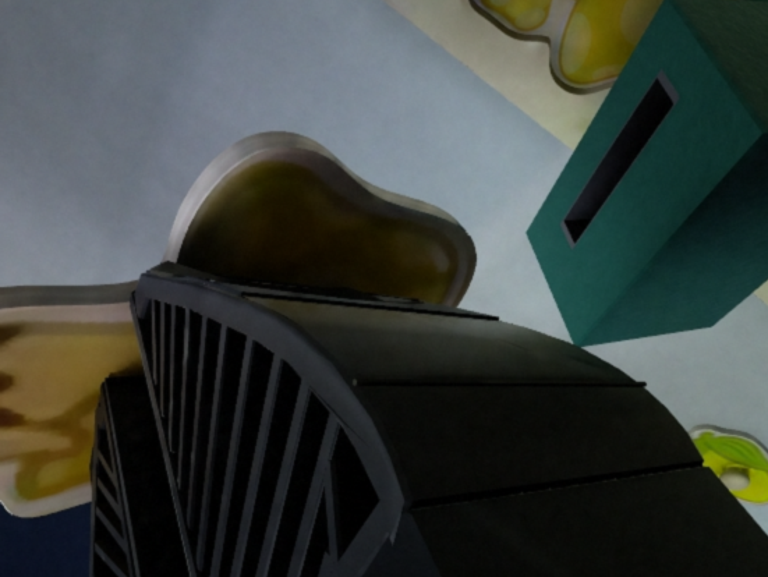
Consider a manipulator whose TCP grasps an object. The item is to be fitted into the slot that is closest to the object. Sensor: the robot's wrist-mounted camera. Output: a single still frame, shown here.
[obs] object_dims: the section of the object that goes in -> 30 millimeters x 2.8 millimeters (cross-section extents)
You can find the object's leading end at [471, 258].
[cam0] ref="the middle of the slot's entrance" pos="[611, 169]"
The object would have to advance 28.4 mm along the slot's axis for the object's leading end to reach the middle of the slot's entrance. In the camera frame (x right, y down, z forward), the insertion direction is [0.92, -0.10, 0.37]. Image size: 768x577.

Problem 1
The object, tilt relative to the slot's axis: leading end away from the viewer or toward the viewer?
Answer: away
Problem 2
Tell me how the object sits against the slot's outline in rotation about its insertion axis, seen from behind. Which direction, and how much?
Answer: Counterclockwise, 12 degrees
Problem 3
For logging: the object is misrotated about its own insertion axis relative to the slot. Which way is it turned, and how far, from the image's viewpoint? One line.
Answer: counterclockwise 12 degrees
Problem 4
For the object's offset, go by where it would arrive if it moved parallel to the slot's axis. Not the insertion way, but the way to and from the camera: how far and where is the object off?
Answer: 5.7 mm too close to the camera
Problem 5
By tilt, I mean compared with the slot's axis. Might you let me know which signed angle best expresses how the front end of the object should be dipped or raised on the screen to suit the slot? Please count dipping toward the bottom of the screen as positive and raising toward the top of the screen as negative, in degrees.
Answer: +15°
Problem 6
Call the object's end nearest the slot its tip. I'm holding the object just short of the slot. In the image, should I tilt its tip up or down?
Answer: Down
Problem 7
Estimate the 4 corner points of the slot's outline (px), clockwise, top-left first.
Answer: [656, 76], [673, 104], [574, 244], [563, 220]
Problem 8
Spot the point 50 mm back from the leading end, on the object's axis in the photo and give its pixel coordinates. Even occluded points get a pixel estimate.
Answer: [94, 405]
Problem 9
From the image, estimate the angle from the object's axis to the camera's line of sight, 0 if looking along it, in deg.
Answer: 65°
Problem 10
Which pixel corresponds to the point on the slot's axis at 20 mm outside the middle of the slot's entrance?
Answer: [501, 173]
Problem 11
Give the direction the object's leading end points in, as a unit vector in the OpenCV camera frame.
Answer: [0.86, -0.35, 0.37]
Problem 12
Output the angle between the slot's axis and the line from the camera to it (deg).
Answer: 53°
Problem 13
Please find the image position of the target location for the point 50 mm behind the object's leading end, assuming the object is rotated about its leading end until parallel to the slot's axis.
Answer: [65, 293]
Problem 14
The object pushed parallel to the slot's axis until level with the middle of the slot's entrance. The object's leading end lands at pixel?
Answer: [635, 243]
